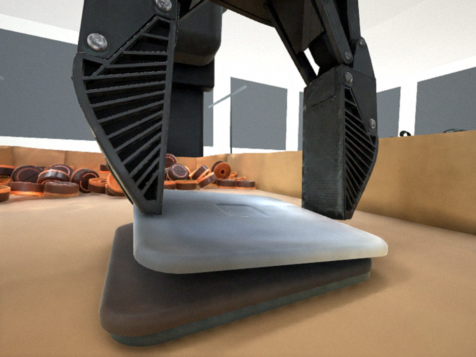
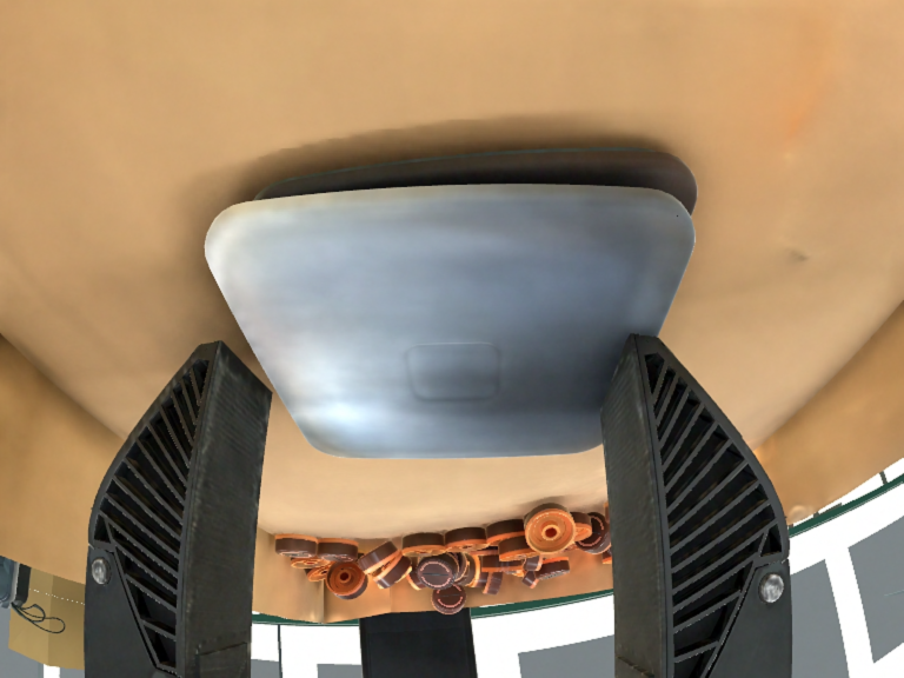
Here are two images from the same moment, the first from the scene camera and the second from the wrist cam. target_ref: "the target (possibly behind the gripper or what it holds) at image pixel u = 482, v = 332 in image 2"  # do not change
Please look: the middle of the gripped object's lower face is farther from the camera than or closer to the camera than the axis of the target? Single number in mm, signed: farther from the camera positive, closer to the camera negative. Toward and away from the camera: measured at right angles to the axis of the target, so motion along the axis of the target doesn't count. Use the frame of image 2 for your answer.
-1.0
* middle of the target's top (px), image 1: (223, 235)
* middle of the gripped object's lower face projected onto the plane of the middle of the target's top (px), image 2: (450, 334)
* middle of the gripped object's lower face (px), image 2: (453, 361)
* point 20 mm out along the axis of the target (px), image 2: (498, 424)
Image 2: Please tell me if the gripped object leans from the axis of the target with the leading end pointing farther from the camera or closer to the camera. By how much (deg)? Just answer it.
farther, 5°
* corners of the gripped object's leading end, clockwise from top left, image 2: (190, 210), (706, 192), (601, 443), (317, 448)
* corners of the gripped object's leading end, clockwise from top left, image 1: (133, 193), (270, 200), (401, 254), (133, 278)
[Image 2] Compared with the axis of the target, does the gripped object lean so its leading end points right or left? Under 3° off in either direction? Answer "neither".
right
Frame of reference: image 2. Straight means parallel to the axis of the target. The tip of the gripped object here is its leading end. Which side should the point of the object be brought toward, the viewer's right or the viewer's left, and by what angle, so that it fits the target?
The viewer's left, 5°
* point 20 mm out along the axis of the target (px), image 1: (224, 182)
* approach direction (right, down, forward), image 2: [-0.10, -0.80, 0.59]
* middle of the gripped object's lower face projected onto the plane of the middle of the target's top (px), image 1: (239, 234)
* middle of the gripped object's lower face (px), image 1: (240, 217)
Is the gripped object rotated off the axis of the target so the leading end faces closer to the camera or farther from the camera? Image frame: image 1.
farther
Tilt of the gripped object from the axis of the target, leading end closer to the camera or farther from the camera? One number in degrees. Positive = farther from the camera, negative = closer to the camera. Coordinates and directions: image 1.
+2
